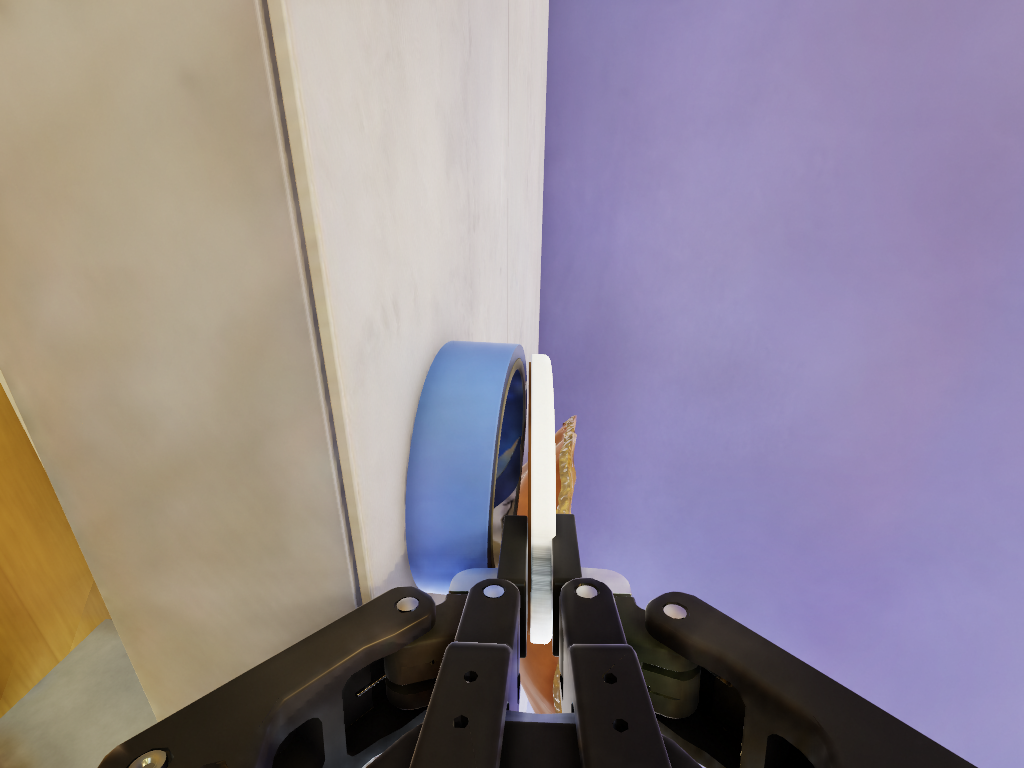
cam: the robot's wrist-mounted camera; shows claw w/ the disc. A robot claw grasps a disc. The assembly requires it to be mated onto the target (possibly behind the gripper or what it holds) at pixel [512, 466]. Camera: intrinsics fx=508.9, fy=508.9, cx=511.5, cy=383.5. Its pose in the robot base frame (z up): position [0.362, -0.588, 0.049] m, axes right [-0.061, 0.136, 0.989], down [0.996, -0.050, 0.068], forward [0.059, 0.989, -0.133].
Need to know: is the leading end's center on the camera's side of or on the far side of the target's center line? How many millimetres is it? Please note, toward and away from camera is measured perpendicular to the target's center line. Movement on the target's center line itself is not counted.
Can't tell exactly from this view: somewhere between 2.0 mm to the camera's side and 11.0 mm to the far side. A closer look or another angle would help.
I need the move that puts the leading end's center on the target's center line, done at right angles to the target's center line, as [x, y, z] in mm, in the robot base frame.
[-9.0, -0.5, 0.0]
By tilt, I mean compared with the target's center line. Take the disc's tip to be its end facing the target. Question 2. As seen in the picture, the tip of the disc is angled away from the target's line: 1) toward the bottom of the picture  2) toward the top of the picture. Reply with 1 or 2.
1
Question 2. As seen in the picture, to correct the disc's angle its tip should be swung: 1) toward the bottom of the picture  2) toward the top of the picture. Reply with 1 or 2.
2
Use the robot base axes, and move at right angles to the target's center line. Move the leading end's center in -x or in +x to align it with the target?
-x
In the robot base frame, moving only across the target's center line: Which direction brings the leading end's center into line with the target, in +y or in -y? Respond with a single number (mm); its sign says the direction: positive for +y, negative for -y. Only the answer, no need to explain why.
-0.5
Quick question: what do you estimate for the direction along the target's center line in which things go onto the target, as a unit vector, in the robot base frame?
[0.00, 0.00, -1.00]
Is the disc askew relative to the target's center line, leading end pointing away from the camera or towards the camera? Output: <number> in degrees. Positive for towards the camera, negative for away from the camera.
5
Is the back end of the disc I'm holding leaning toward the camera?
No.
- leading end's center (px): [528, 490]
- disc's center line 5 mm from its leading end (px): [541, 490]
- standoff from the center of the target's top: 6.6 mm
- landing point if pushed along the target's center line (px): [511, 488]
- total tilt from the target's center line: 7°
